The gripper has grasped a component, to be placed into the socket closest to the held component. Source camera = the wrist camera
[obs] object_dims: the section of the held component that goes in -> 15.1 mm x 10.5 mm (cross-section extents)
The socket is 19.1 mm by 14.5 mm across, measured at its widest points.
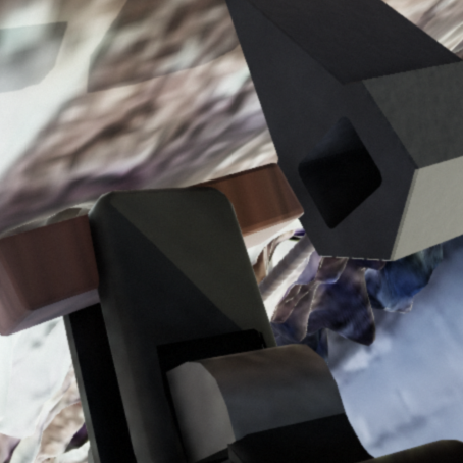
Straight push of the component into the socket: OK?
No. Tilt the component's back end 2° up in the image and 4° away from the camera, pivoting on its leading end. Turn it 7° counterclockwise, as seen from its back end. Move the component 2 mm up in the image. Then slide it straight in.
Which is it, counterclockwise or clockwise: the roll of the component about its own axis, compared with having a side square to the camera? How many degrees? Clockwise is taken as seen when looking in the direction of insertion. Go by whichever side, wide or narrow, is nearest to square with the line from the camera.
Counterclockwise, 12°
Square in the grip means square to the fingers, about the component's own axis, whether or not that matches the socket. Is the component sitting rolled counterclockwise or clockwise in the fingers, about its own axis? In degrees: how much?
Clockwise, 5°
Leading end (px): (272, 203)
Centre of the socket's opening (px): (337, 174)
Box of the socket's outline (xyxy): [294, 113, 386, 231]
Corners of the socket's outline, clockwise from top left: (344, 113), (386, 180), (330, 231), (294, 169)
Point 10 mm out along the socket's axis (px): (297, 185)
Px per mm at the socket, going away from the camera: 3.7
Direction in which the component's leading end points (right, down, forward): [0.75, -0.21, 0.62]
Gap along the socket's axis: 16 mm
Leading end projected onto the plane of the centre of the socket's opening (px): (339, 183)
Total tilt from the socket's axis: 5°
